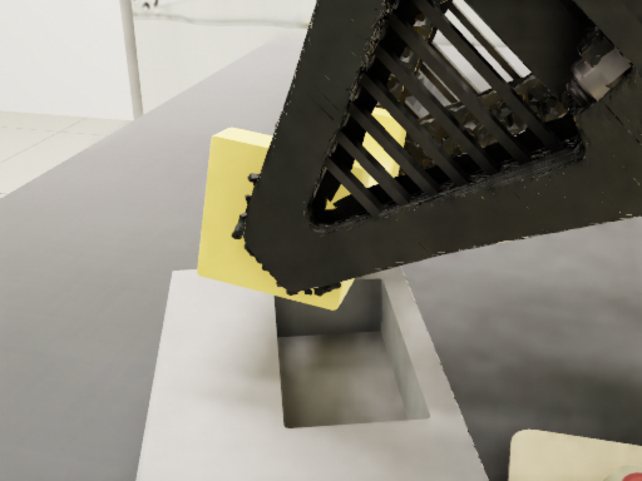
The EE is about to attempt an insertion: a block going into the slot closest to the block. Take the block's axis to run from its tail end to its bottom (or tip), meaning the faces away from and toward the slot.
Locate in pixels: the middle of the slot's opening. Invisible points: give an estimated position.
(340, 341)

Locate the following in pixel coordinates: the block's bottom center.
(305, 243)

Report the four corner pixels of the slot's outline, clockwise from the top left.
(272, 284), (382, 278), (431, 418), (284, 428)

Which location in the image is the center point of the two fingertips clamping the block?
(306, 217)

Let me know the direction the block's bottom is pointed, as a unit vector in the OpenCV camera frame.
[-0.15, 0.92, 0.36]

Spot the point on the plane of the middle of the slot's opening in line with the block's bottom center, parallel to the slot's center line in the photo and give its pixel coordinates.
(307, 331)

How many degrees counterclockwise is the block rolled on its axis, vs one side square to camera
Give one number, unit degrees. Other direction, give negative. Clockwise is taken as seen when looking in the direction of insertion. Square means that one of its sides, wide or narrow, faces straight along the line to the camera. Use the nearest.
-12

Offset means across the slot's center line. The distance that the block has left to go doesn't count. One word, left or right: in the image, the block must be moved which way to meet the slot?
right

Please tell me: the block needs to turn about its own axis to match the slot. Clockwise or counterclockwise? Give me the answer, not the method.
counterclockwise

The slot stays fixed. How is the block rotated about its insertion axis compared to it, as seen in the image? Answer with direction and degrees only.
clockwise 20 degrees

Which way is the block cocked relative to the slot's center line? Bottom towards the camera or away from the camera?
towards

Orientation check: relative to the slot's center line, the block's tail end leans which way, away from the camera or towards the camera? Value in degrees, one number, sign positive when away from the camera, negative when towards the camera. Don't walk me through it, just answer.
4

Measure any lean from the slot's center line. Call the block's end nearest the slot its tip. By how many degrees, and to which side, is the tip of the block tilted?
10° to the left

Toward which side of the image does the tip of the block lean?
Left

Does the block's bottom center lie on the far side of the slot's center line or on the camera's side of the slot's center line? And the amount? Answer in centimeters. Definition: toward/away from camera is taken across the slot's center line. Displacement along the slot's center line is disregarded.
far side, 0.46 cm

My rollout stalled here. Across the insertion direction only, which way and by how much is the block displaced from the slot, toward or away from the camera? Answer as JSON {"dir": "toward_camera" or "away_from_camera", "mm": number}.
{"dir": "away_from_camera", "mm": 4.6}
